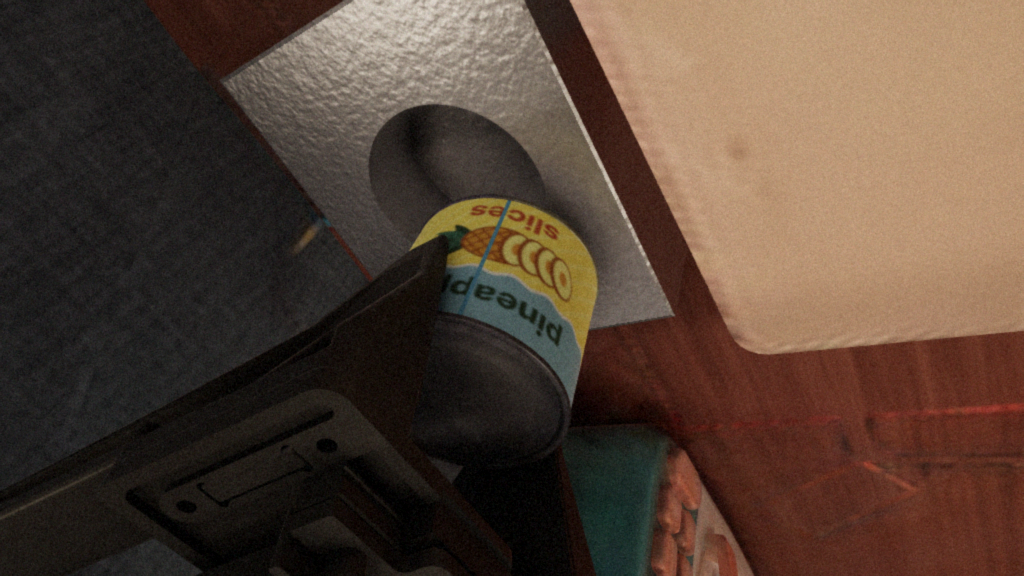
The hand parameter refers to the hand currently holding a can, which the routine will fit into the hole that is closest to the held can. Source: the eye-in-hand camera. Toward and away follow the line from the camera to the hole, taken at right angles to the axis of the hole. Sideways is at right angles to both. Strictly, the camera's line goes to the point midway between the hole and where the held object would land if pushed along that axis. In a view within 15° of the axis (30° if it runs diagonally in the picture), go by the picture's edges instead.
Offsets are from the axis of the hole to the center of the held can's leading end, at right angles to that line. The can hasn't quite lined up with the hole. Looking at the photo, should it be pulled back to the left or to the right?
It should be pulled back to the left.
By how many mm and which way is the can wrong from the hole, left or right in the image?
28.5 mm right
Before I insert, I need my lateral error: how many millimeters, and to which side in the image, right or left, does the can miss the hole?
28.5 mm, right
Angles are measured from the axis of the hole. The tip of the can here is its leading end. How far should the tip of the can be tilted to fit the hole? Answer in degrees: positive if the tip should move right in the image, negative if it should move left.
+3°
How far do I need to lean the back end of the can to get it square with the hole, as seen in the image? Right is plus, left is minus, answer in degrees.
-3°
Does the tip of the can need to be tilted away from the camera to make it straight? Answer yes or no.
no
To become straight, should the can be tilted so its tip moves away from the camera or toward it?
It should be tilted so its tip moves toward the camera.
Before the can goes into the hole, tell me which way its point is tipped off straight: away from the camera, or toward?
Away
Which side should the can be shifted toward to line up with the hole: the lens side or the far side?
the lens side
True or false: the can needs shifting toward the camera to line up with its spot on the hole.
True
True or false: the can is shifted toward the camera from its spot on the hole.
False
